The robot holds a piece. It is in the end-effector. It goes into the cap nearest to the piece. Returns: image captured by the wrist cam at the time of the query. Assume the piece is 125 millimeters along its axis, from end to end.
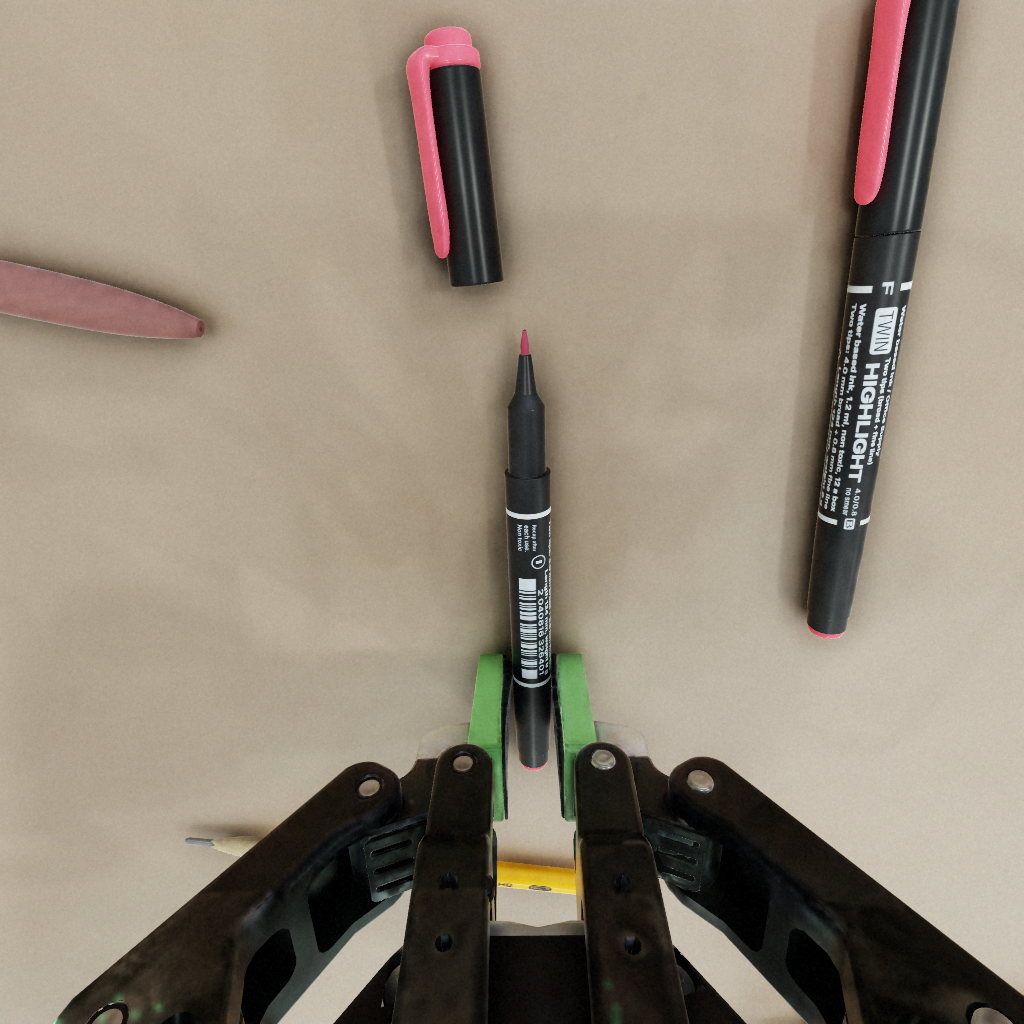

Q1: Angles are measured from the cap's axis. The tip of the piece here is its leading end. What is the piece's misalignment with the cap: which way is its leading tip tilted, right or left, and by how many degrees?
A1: Right, 4 degrees
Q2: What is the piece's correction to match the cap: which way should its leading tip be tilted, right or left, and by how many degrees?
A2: Left, 4 degrees
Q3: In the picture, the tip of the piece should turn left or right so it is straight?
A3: left
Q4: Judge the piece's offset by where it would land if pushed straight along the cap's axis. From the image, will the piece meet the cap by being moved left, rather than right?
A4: Yes
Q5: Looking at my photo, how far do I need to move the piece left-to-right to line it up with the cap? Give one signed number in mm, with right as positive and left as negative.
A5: -8.6 mm
